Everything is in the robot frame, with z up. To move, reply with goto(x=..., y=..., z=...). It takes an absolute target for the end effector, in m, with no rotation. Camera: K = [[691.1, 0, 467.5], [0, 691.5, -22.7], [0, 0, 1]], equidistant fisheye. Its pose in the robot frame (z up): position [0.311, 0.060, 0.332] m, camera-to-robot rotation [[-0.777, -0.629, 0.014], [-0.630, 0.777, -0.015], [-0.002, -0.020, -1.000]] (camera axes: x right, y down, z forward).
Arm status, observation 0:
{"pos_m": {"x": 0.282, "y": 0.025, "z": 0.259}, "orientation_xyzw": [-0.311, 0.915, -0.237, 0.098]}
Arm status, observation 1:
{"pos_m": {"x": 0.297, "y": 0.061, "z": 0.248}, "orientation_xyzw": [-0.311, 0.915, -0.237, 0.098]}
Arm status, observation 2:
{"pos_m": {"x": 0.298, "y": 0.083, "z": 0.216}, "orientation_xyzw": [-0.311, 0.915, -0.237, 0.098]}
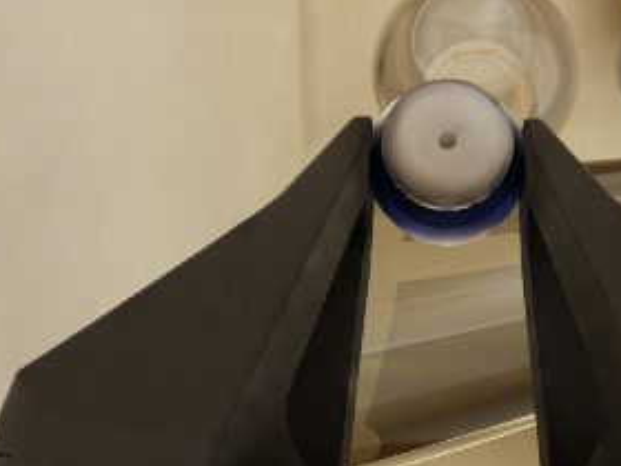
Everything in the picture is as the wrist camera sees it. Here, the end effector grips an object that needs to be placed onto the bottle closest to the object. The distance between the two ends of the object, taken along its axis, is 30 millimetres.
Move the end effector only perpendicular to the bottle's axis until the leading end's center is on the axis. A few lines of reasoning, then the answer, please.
Now at {"x": 0.298, "y": 0.083, "z": 0.216}
Move by {"x": 0.002, "y": -0.011, "z": 0.000}
x: 0.298 + 0.002 = 0.300
y: 0.083 - 0.011 = 0.072
z: 0.216 + 0.000 = 0.216
Final answer: goto(x=0.300, y=0.072, z=0.216)
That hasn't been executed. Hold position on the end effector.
goto(x=0.298, y=0.083, z=0.216)
